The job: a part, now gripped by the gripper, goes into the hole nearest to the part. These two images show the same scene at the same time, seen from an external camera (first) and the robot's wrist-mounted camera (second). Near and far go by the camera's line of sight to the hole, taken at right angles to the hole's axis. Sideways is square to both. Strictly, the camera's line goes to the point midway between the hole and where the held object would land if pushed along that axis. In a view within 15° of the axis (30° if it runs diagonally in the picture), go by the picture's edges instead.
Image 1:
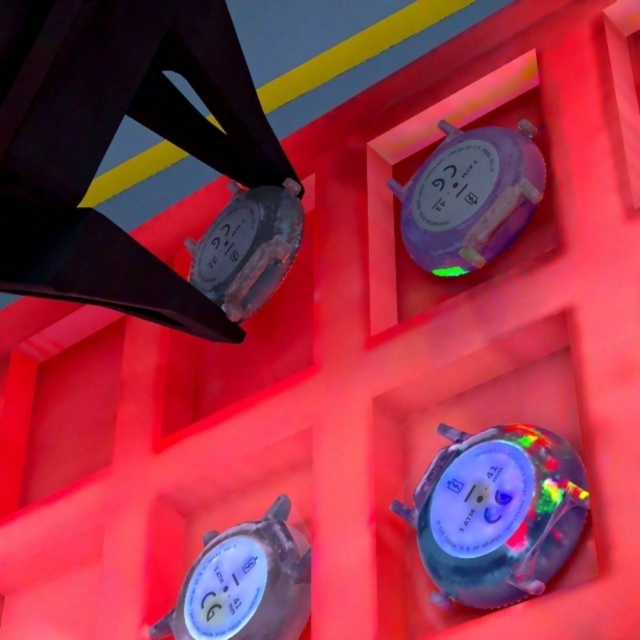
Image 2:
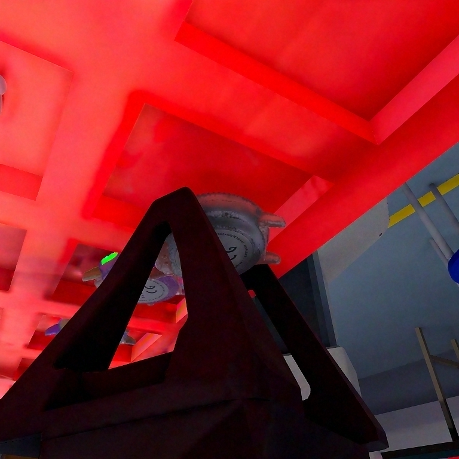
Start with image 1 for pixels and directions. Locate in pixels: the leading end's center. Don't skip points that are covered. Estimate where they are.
(256, 262)
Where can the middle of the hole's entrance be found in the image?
(239, 304)
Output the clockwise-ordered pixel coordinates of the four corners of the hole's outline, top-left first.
(175, 253), (316, 171), (314, 365), (159, 442)
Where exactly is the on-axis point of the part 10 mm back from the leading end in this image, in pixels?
(229, 245)
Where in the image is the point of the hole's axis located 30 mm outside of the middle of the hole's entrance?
(163, 250)
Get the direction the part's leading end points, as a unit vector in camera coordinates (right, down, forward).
[0.74, 0.46, 0.49]
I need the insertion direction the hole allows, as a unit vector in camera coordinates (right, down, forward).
[0.64, 0.48, 0.60]
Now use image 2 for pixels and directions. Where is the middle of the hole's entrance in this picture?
(208, 200)
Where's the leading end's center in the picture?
(210, 232)
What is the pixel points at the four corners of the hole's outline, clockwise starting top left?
(143, 100), (335, 183), (248, 260), (90, 216)
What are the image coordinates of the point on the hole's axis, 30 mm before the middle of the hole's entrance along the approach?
(209, 274)
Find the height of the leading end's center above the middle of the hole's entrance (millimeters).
5 mm
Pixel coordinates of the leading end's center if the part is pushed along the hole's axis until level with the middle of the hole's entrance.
(210, 221)
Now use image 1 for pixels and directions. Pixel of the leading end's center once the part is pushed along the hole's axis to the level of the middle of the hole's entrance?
(268, 271)
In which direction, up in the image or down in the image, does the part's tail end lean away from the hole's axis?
Down
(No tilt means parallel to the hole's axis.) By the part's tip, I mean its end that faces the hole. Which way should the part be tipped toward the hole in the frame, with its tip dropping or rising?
dropping
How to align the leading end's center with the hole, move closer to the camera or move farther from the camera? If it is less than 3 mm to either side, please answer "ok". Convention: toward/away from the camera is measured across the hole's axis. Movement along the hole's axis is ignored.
ok
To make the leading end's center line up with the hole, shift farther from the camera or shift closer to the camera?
Farther
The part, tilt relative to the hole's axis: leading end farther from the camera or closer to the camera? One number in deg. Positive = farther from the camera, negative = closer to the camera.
-7
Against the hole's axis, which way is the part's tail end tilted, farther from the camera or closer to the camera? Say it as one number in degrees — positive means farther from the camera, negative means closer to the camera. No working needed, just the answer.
7
